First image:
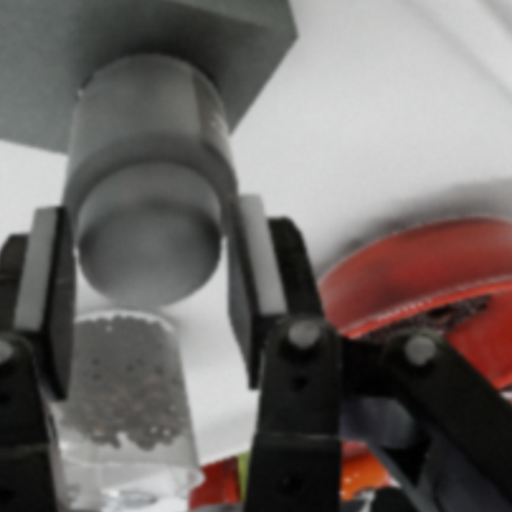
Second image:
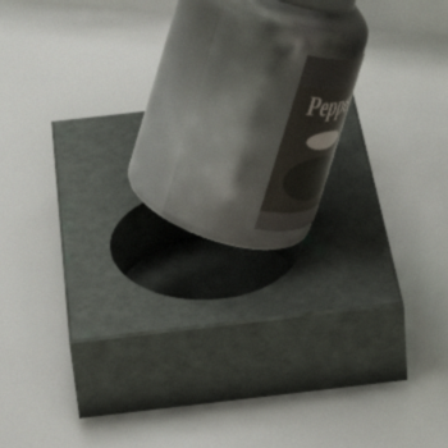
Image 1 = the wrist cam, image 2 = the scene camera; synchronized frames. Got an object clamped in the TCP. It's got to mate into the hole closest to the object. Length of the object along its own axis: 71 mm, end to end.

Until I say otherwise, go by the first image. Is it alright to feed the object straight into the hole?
Not yet. Swing the object's back end 24° farther from the camera, pivoting on its leading end. Shift the object 3.3 mm farther from the camera. Then push it straight in.
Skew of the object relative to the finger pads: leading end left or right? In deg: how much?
0°
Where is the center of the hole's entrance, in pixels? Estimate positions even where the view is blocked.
[148, 105]
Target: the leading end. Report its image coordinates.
[148, 117]
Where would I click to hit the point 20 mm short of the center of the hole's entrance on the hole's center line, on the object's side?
[151, 156]
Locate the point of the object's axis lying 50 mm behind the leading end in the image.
[149, 203]
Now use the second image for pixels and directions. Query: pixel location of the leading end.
[216, 207]
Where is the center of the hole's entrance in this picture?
[206, 241]
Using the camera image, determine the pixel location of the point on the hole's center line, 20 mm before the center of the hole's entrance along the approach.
[199, 168]
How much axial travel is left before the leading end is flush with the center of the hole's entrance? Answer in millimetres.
7.9 mm
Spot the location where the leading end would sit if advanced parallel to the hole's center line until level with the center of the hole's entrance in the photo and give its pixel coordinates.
[218, 236]
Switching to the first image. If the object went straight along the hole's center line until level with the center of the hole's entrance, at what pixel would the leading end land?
[147, 98]
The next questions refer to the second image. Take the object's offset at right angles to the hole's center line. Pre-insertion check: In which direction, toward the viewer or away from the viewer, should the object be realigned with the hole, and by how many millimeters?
Toward the viewer, 1.7 mm
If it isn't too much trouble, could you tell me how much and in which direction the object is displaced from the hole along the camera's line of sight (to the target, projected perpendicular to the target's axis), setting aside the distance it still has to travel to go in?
1.7 mm away from the camera
